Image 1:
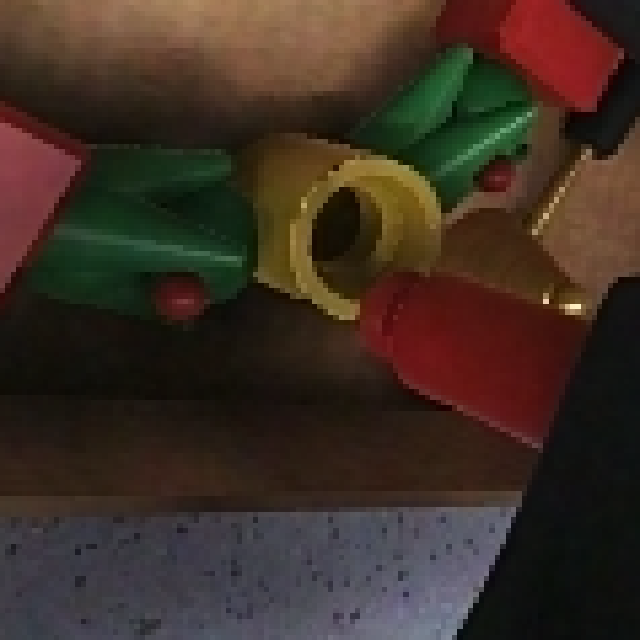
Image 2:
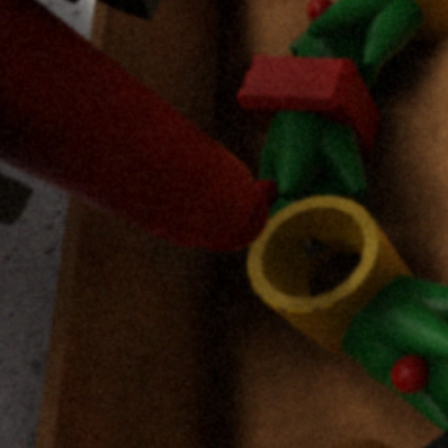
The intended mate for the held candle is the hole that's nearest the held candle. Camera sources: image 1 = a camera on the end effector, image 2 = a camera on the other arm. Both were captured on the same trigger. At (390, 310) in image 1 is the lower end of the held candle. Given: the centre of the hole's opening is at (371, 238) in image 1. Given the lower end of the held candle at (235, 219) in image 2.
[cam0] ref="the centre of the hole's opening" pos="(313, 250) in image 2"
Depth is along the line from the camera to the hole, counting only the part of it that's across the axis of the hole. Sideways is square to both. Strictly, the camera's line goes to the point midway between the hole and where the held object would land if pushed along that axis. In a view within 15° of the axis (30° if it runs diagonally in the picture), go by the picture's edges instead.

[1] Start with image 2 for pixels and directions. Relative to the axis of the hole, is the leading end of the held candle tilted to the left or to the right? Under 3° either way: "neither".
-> right
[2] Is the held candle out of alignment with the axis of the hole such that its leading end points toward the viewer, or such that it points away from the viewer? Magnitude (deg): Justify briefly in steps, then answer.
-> Leading end at (235, 219)
30 mm back along its center line: (114, 144)
If it were straight, that would be at (122, 113)
The difference has a component of 19.2 px toward the viewer
At about 5.82 px/mm, that's 19.2 / 5.82 = 3.3 mm
Its tail end leans asin(3.3 / 30) = 6° that way, so its leading end points away from the viewer
Answer: away, 6°
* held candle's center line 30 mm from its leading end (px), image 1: (547, 376)
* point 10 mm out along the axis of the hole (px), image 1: (407, 251)
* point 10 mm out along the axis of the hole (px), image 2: (290, 226)
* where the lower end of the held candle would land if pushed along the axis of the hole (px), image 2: (269, 250)
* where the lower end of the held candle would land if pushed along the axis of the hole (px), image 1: (345, 290)
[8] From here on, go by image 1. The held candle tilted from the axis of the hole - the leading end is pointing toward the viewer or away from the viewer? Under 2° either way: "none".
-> toward
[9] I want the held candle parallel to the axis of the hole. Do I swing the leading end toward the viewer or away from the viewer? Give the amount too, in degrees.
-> away, 9°
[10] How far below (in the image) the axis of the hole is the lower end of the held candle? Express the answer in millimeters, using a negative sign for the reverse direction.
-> +8.2
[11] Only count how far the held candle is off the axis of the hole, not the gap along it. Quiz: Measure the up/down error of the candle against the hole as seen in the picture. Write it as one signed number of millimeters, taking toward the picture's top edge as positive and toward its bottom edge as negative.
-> -8.2 mm
